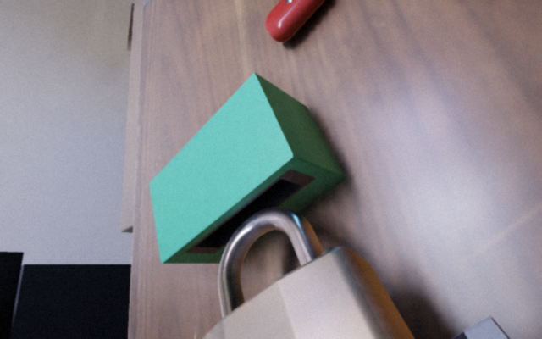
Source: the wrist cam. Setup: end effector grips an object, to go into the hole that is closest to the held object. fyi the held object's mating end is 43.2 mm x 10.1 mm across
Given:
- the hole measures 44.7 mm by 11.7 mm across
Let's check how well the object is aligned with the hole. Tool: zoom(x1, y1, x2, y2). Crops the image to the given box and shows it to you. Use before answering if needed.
zoom(120, 39, 420, 339)
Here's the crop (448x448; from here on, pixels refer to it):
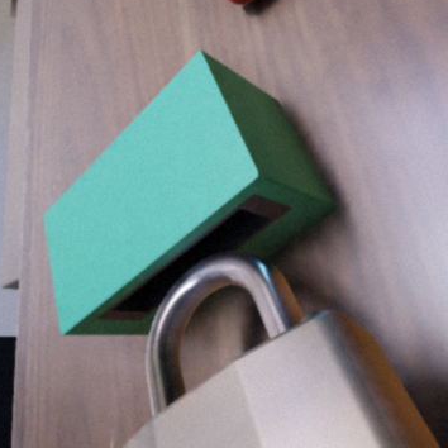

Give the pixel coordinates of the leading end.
(196, 269)

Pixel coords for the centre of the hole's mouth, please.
(188, 267)

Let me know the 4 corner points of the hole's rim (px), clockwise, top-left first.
(111, 310), (240, 208), (272, 219), (147, 312)

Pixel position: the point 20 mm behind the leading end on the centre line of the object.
(218, 343)

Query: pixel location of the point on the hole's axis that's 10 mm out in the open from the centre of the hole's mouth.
(200, 306)

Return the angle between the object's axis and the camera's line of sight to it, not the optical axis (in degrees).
49

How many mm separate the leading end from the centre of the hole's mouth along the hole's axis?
2 mm

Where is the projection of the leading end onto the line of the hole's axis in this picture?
(190, 275)

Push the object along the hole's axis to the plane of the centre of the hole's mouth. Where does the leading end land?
(193, 261)

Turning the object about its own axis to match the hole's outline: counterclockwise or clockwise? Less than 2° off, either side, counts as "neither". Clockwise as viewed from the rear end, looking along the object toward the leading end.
Counterclockwise

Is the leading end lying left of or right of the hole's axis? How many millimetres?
2 mm right

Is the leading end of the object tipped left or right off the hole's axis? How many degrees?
1° right

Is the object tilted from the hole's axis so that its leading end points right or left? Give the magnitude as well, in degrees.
1° right

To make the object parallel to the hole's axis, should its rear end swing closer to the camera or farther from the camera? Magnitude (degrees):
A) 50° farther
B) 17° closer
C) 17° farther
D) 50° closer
C

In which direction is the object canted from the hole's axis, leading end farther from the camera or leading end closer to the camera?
Farther

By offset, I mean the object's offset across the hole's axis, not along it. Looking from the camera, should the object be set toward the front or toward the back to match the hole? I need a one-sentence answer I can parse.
It should be set toward the back.
